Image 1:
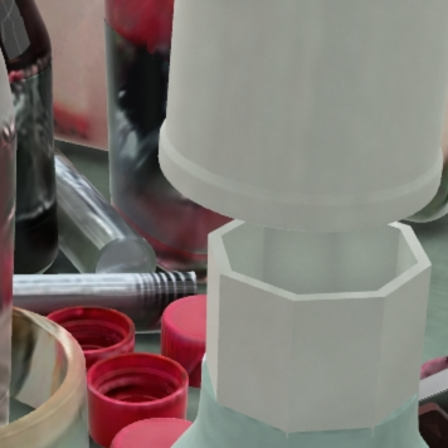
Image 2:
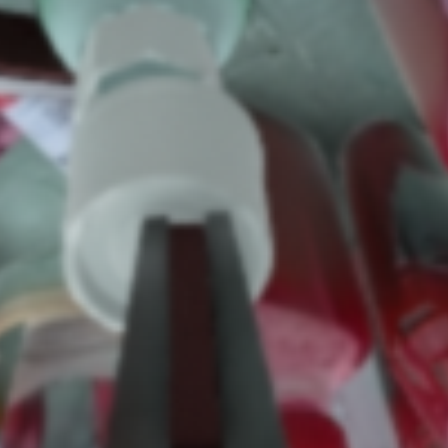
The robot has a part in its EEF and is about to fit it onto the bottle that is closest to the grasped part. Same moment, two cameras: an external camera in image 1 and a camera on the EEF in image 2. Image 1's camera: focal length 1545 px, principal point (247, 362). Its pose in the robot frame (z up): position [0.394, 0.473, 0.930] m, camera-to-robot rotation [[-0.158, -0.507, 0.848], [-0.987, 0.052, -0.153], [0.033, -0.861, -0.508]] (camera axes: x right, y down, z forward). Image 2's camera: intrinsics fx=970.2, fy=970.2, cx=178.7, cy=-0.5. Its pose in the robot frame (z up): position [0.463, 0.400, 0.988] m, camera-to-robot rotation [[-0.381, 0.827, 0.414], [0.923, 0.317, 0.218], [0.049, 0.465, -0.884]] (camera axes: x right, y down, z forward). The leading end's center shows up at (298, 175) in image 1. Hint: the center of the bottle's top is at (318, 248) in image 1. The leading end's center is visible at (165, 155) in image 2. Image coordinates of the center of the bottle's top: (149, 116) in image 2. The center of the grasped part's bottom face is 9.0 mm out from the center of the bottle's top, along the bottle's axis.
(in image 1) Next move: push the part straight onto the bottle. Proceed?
No. Swing the part's back end 3 degrees left, pivoting on its leading end. Move the part 2.8 mm right. Then slide it straight on.
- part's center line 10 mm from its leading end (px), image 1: (306, 90)
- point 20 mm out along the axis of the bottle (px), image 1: (329, 81)
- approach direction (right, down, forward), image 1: [-0.03, 0.86, 0.51]
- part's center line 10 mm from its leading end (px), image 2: (166, 192)
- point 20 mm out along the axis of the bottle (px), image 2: (152, 192)
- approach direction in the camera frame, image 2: [-0.05, -0.47, 0.88]
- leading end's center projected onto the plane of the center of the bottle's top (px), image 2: (163, 123)
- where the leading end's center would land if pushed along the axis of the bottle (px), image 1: (294, 247)

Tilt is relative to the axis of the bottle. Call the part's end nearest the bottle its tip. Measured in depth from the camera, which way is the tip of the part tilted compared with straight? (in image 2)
Away from the camera
